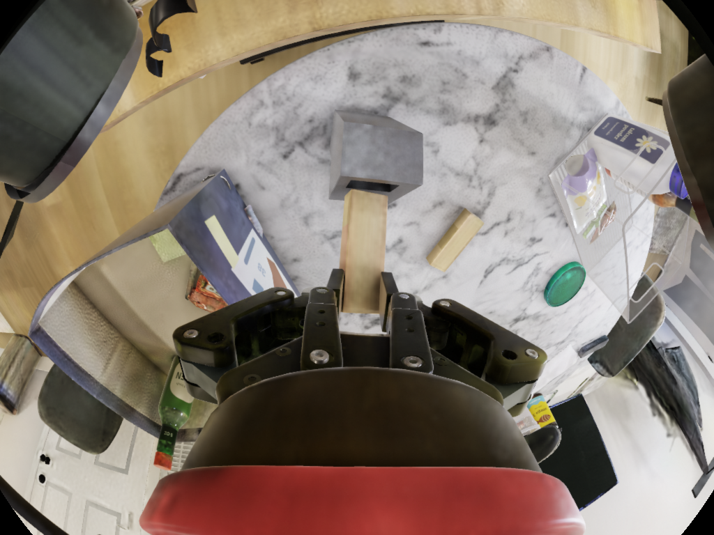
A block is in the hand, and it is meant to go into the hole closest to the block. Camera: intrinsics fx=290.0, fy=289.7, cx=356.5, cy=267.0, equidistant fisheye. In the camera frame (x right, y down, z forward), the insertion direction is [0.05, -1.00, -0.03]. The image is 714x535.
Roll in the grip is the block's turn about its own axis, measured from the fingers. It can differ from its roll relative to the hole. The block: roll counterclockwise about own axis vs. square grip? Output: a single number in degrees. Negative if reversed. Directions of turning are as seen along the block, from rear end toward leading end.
-18
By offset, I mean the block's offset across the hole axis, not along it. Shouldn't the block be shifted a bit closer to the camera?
Yes
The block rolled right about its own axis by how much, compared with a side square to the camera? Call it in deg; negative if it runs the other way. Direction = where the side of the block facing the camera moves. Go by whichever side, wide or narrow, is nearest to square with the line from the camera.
20
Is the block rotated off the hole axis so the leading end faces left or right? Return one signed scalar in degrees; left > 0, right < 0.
-1
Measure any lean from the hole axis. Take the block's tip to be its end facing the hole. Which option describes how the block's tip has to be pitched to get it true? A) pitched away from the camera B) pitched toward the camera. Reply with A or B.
B
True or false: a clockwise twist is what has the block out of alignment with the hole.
True
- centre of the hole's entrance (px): (371, 186)
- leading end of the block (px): (366, 195)
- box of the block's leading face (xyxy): [344, 188, 388, 201]
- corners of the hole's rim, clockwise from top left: (350, 179), (399, 185), (390, 192), (345, 187)
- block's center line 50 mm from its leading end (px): (361, 273)
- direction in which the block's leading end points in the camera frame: [0.07, -0.99, 0.10]
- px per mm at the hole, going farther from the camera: 0.4
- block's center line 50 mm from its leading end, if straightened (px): (362, 273)
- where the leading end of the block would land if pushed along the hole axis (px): (366, 189)
